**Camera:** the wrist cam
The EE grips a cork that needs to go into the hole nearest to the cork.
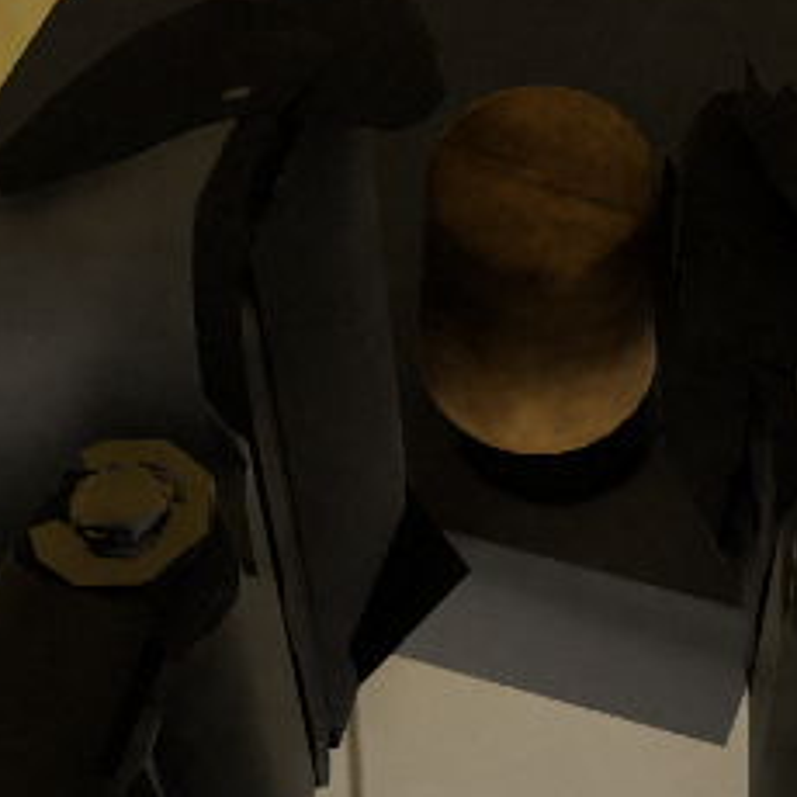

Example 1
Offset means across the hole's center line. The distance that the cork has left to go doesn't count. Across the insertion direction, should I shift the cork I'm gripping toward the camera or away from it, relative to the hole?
I should shift it away from the camera.

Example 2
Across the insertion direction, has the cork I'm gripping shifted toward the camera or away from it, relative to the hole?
It has shifted toward the camera.

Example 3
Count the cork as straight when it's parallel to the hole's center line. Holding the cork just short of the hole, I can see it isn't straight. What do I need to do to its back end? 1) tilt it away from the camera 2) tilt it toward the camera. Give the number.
1

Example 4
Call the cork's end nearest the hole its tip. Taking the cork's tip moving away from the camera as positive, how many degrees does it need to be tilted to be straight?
-6°

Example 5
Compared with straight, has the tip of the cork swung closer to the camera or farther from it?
farther

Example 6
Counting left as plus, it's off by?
2.0 mm

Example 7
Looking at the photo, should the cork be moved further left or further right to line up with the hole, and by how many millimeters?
Further right, 2.0 mm
